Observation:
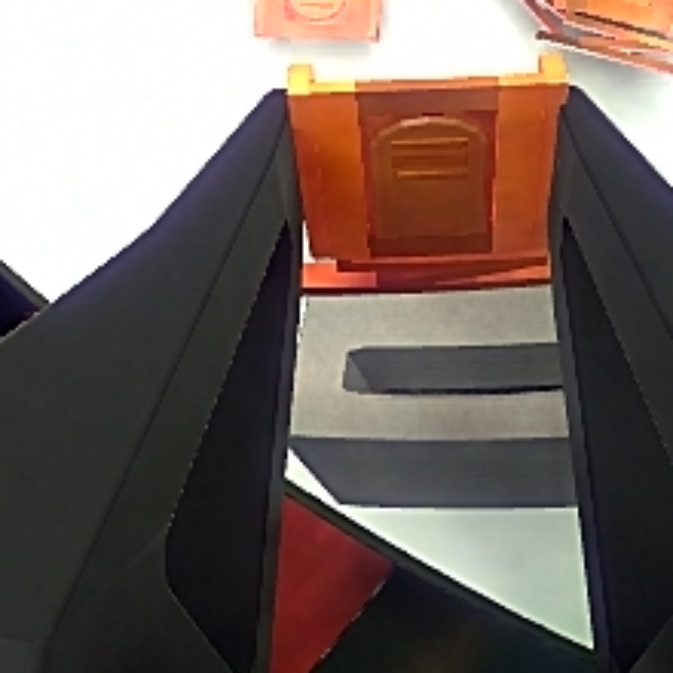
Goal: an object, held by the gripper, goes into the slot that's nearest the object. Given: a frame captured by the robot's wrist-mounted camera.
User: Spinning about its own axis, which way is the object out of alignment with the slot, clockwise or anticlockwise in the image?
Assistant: It's out anticlockwise.

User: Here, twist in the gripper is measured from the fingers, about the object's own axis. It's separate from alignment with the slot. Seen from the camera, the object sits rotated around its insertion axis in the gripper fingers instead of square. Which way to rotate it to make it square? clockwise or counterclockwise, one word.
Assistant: clockwise

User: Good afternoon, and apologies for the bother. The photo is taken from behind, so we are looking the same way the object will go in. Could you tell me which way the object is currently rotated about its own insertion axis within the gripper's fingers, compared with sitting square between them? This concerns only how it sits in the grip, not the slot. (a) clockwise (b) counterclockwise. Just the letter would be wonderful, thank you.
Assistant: b

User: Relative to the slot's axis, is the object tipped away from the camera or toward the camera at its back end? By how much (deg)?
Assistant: 0 degrees

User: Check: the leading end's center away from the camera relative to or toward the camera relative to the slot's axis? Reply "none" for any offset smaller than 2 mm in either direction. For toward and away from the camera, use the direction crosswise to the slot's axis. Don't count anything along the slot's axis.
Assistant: none

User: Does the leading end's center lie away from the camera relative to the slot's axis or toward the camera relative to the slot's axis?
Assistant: away

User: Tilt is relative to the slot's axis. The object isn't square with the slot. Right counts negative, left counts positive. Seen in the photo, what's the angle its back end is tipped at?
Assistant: -12°

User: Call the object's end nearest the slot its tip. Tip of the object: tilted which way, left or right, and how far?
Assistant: 12° to the left
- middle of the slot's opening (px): [463, 370]
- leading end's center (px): [430, 280]
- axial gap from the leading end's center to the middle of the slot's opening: 23.5 mm
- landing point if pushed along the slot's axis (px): [463, 361]
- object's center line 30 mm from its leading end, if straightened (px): [373, 133]
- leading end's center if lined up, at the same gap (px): [430, 290]
